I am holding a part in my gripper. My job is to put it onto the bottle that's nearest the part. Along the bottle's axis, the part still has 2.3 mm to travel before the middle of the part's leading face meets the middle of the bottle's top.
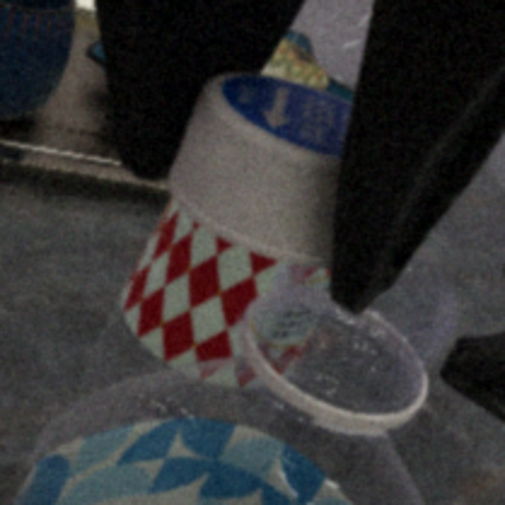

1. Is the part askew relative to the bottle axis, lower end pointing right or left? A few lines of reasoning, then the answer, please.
Lower end at [275, 209]
10 mm back along its center line: [299, 147]
If it were straight, that would be at [304, 150]
The difference has a component of 5.8 px left
At about 7.37 px/mm, that's 5.8 / 7.37 = 0.8 mm
Its top leans asin(0.8 / 10) = 5° that way, so its lower end points right
Answer: Right
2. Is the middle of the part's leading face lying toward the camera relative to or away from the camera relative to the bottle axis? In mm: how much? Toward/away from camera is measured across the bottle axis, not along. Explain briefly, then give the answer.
Lower end at [275, 209], bottle at [383, 270]
Gap along the axis ≈ 2.3 mm
Pushed straight on, it lands at [269, 222]
Its miss has a component of 7.8 px toward the camera
Scale that way ≈ 3.16 px/mm
Offset = 7.8 / 3.16 = 2.5 mm
Answer: 2.5 mm toward
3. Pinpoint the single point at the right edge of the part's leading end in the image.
[375, 250]
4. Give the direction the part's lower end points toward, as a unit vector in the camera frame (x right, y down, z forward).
[-0.40, 0.87, 0.29]
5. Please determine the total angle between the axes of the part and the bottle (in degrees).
5
